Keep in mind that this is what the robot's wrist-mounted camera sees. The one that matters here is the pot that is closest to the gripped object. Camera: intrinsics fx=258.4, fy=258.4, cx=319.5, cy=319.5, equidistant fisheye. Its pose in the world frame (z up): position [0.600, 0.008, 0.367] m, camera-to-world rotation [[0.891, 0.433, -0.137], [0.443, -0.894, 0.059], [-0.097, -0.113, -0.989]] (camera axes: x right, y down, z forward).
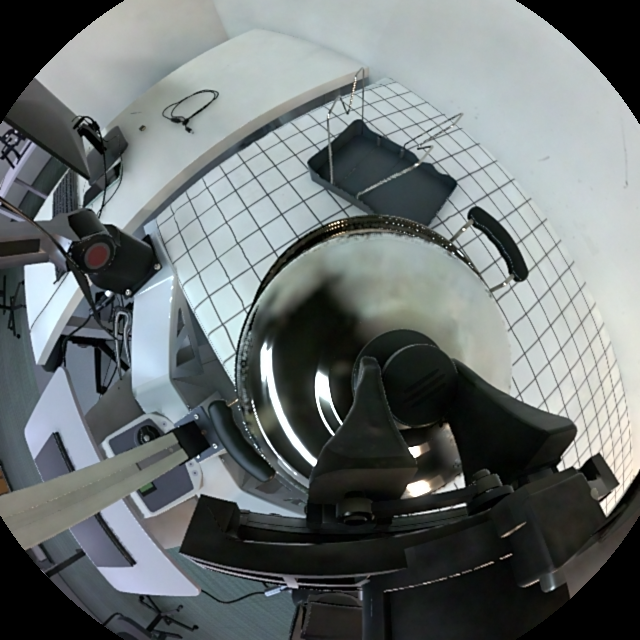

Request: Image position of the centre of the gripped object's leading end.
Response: (384, 374)
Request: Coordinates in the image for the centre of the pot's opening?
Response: (380, 340)
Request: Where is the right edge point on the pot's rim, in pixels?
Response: (497, 337)
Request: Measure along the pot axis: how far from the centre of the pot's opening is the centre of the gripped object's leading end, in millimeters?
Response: Can't tell exactly when looking along the axis: probably 10 to 32 mm. A side view would help.
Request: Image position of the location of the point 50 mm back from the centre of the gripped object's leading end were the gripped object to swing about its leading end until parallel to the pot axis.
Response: (398, 383)
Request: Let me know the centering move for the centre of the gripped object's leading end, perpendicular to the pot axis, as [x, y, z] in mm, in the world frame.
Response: [-10.4, 22.4, 0.0]
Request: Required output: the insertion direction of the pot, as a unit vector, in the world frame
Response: [0.00, 0.00, -1.00]
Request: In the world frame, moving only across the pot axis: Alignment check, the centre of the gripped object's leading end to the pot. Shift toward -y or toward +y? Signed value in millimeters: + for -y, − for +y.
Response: -22
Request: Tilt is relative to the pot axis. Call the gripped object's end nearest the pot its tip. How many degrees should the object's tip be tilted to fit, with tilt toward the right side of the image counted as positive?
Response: 4°
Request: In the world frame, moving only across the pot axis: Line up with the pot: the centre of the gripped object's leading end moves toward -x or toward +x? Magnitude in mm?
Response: -x, 10 mm
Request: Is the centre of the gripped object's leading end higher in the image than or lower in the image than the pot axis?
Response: lower
